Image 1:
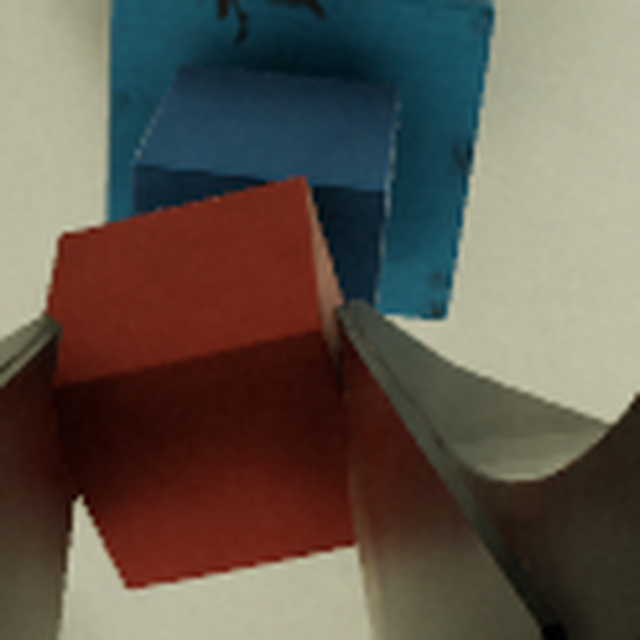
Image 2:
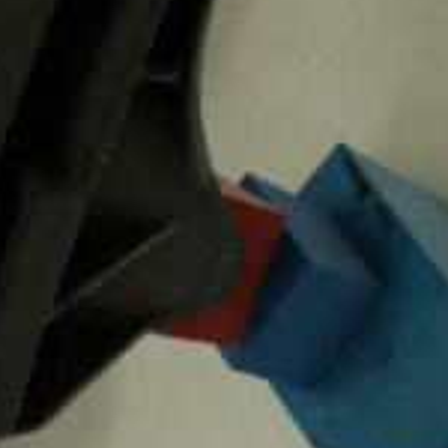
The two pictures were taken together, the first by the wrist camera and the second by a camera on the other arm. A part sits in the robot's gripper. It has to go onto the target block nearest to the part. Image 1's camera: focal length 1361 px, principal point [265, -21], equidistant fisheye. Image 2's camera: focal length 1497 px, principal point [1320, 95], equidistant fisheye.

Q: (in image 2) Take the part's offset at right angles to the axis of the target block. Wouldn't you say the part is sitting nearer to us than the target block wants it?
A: No
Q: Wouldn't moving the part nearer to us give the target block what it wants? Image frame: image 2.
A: Yes
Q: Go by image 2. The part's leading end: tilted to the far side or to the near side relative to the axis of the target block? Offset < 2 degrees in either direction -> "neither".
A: Far side
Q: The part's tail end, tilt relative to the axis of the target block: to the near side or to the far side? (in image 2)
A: Near side
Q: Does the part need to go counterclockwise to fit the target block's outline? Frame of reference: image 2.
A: No
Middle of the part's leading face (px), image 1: [215, 306]
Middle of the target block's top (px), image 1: [251, 285]
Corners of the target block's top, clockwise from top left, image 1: [129, 161], [389, 191], [366, 398], [128, 367]
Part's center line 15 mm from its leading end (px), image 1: [215, 387]
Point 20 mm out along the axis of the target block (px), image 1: [222, 387]
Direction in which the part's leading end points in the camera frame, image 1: [-0.03, -0.36, 0.93]
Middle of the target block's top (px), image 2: [236, 268]
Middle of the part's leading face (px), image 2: [214, 252]
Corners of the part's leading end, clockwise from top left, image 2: [194, 158], [288, 215], [236, 348], [143, 287]
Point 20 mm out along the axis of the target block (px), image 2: [174, 242]
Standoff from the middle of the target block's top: 5.0 mm
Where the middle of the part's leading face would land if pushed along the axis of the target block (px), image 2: [228, 258]
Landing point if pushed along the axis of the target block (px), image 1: [223, 283]
